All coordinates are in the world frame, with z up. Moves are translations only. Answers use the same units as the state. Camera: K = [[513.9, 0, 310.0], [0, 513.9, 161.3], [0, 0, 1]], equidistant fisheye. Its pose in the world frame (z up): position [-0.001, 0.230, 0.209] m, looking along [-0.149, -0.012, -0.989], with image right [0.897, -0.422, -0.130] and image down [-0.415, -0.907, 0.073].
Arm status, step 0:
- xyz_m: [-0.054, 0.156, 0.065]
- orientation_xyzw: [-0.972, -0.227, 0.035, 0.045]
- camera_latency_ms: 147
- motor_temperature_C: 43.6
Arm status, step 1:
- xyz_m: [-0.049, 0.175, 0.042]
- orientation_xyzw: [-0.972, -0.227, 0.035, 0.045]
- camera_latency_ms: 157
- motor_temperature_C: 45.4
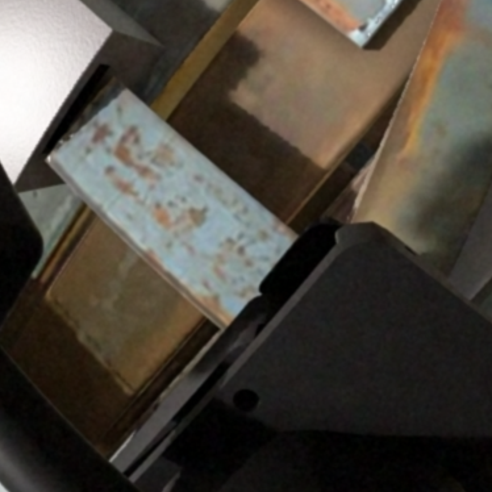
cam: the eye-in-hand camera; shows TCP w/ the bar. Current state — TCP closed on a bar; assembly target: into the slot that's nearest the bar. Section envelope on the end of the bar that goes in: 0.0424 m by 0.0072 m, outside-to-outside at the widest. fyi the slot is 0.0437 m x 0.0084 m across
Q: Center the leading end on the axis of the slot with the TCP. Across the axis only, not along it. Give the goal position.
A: [-0.047, 0.176, 0.045]

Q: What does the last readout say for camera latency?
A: 157 ms

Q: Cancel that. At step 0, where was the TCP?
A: [-0.054, 0.156, 0.065]

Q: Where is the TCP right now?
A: [-0.049, 0.175, 0.042]
